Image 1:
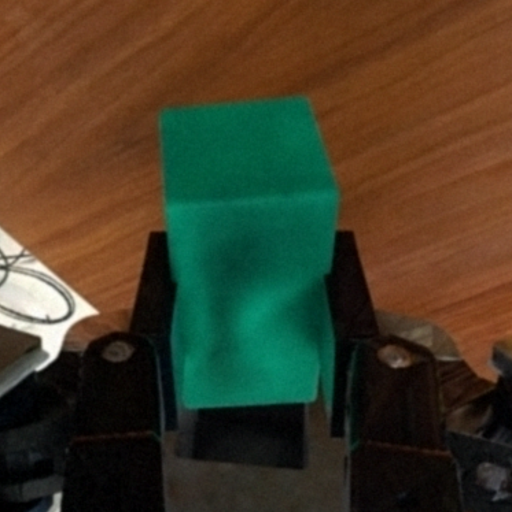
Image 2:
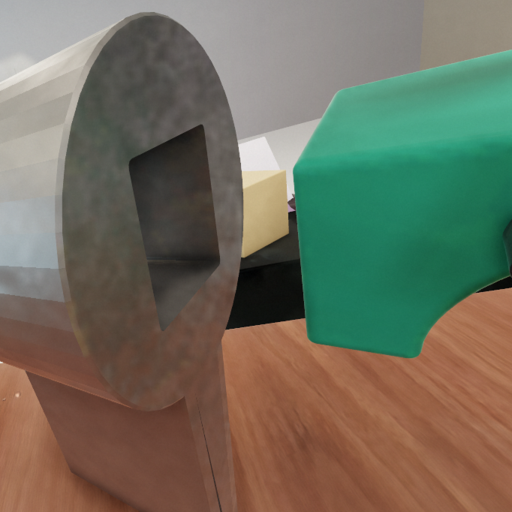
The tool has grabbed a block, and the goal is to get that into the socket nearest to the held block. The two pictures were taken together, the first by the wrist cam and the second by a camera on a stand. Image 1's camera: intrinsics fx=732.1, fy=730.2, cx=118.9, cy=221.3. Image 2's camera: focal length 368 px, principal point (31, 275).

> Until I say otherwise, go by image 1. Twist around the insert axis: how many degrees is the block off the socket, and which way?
10°, counterclockwise
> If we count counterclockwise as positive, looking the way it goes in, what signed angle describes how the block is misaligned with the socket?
10°
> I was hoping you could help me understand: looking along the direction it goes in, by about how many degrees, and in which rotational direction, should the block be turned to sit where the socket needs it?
10° clockwise
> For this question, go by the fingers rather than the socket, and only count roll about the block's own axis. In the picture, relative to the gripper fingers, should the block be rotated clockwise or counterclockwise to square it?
It should be rotated clockwise.
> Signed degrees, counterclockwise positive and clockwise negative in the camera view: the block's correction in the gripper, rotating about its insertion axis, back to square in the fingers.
-6°
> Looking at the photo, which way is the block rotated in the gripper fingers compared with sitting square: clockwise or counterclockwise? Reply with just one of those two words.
counterclockwise
